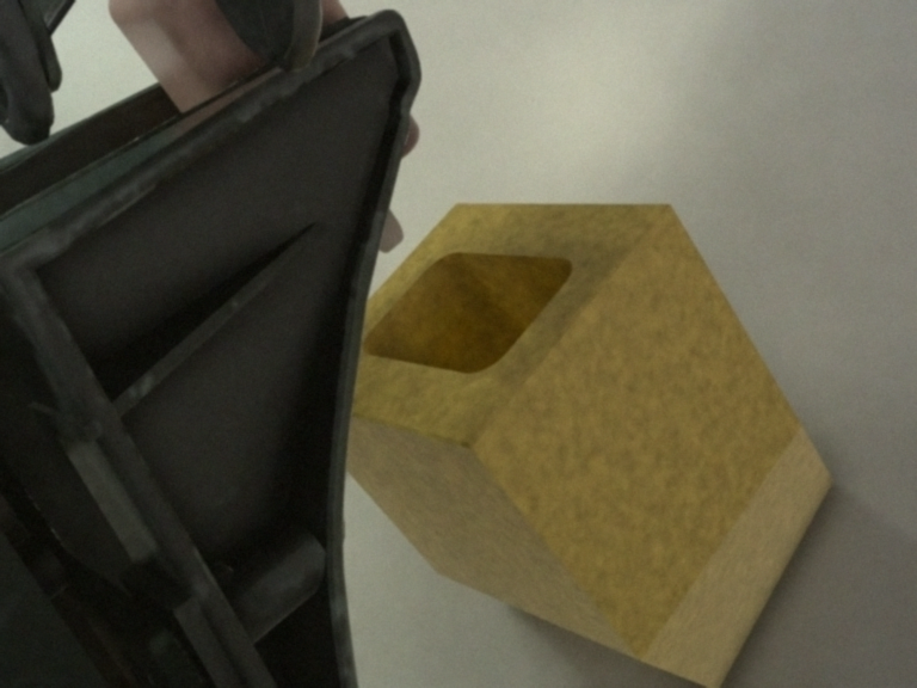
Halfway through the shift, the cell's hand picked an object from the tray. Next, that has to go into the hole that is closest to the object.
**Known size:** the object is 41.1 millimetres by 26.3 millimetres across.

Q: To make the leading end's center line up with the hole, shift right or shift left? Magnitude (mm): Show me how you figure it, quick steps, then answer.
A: Leading end at [380, 241], hole at [462, 308]
Gap along the axis ≈ 19.8 mm
Pushed straight in, it lands at [438, 317]
Its miss has a component of 24.7 px left
Scale that way ≈ 5.17 px/mm
Offset = 24.7 / 5.17 = 4.8 mm
Final answer: 4.8 mm right
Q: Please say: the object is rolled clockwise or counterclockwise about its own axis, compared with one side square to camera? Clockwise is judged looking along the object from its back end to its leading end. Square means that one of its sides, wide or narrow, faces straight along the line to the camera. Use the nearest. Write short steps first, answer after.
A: Across its leading end, its midline runs from [369, 250] to [391, 232]
Square to the camera, that would run from [368, 250] to [393, 232]
So it's rolled about 14° counterclockwise
Final answer: counterclockwise
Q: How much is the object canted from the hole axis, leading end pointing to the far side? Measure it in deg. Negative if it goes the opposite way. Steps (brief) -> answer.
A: Leading end at [380, 241]
30 mm back along its center line: [289, 109]
If it were straight, that would be at [284, 114]
The difference has a component of 1.3 px to the far side
At about 1.51 px/mm, that's 1.3 / 1.51 = 0.9 mm
Its back end leans asin(0.9 / 30) = 2° that way, so its leading end points to the near side
Final answer: -2
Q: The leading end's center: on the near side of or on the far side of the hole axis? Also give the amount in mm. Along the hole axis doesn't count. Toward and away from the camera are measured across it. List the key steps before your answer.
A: Leading end at [380, 241], hole at [462, 308]
Gap along the axis ≈ 19.8 mm
Pushed straight in, it lands at [438, 317]
Its miss has a component of 7.3 px to the far side
Scale that way ≈ 2.34 px/mm
Offset = 7.3 / 2.34 = 3.1 mm
Final answer: 3.1 mm to the far side
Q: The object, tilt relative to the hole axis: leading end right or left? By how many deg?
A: 2° left
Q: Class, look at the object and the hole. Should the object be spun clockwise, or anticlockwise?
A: anticlockwise
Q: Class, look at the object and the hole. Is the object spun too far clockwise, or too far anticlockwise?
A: clockwise
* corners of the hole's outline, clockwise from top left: [442, 251], [584, 259], [486, 377], [352, 351]
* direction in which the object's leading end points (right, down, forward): [0.51, 0.74, 0.45]
